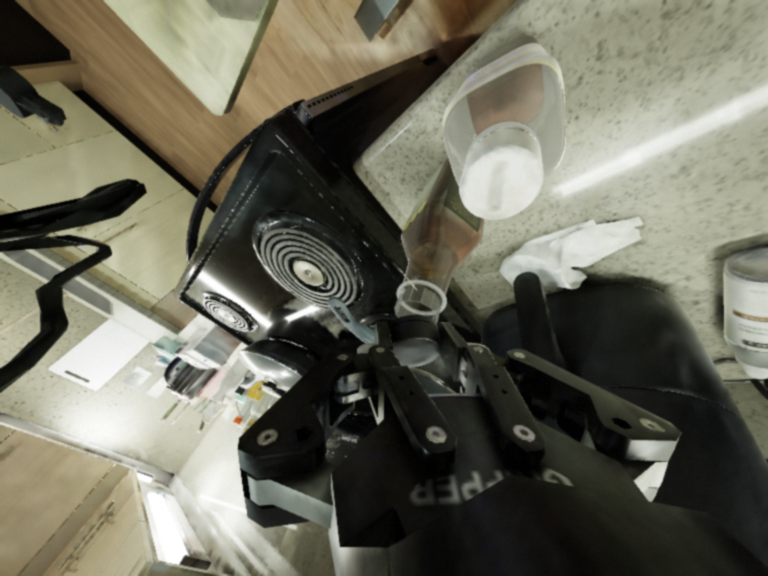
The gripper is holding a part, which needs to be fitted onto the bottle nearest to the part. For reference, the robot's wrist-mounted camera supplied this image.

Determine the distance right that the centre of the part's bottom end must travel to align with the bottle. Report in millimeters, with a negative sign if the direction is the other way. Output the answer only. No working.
0

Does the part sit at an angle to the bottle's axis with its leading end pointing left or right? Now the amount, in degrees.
21 degrees left

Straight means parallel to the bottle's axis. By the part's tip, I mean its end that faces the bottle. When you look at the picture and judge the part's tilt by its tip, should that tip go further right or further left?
The tip should go further right.

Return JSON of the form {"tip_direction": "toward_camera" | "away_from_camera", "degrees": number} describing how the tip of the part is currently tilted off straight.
{"tip_direction": "away_from_camera", "degrees": 6}

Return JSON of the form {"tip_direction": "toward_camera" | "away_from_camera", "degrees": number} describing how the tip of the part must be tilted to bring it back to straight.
{"tip_direction": "toward_camera", "degrees": 6}
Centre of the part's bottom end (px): (410, 331)
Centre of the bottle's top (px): (415, 315)
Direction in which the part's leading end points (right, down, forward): [-0.05, -0.70, 0.71]
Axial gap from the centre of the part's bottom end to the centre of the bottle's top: 13 mm
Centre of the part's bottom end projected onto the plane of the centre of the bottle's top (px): (414, 316)
